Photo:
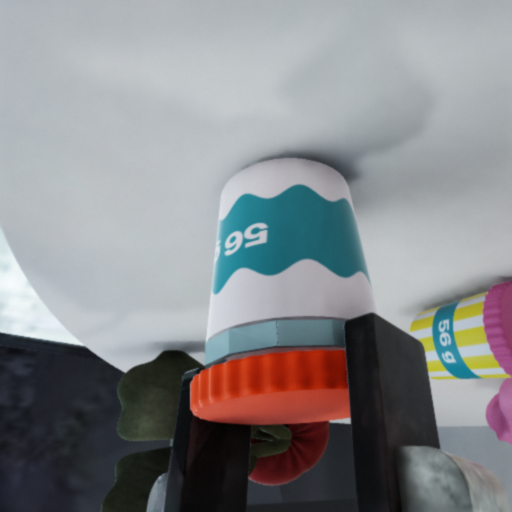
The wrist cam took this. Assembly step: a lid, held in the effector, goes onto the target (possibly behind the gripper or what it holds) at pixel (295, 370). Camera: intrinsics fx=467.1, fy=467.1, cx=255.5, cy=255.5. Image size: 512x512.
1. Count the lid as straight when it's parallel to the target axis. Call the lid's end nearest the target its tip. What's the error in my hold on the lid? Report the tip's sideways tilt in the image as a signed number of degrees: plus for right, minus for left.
-2°
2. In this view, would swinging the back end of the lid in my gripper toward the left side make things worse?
No
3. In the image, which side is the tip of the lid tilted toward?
Left
